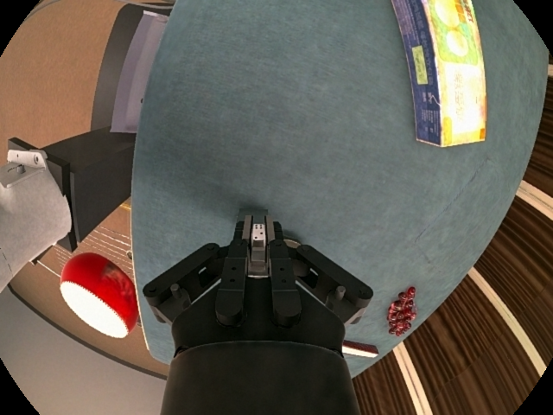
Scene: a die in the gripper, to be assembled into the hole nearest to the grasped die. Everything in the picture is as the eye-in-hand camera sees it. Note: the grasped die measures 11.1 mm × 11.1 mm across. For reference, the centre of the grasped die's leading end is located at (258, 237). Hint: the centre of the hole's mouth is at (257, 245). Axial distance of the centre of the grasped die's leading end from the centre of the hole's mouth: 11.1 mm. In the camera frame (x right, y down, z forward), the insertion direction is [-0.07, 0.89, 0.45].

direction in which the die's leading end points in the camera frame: [-0.06, 0.90, 0.44]
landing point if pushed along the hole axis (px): (258, 247)
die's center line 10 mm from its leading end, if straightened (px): (258, 227)
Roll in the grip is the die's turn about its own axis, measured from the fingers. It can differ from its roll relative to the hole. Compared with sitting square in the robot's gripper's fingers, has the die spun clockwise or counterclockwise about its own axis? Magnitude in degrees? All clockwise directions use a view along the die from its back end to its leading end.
Can't tell exactly from this view: somewhere between 25 degrees clockwise and 8 degrees counterclockwise. A closer look or another angle would help.
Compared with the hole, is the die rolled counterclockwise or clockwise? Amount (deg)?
Unclear from this view: probably between 5 degrees clockwise and 28 degrees counterclockwise. A closer look or another angle would help.
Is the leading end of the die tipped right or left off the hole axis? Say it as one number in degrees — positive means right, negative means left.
1
